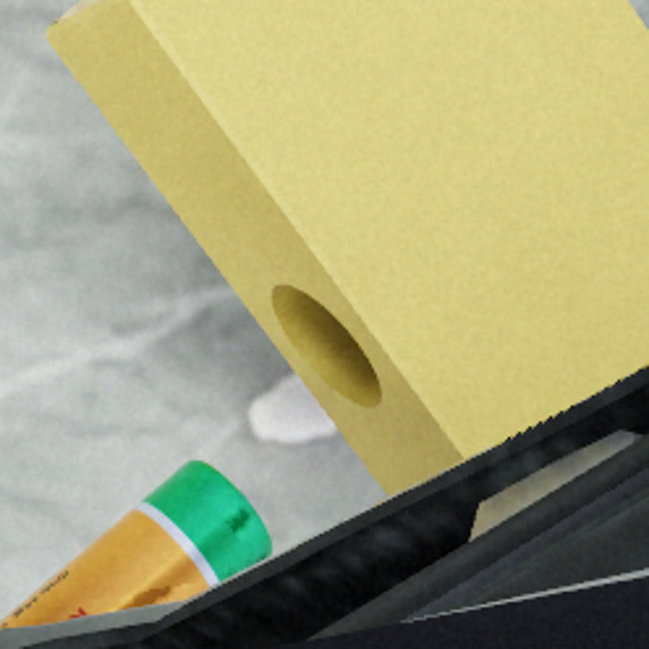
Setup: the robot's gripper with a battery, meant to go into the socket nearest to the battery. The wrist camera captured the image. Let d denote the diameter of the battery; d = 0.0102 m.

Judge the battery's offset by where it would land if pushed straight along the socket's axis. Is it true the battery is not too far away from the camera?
Yes
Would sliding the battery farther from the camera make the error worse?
No
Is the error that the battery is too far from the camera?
No
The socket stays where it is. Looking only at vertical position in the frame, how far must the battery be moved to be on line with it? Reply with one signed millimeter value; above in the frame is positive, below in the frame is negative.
+4.7 mm
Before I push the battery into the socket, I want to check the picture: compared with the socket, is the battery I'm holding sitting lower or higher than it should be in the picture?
lower
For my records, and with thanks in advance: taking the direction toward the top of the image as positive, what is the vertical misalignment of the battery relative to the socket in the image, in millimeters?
-4.7 mm
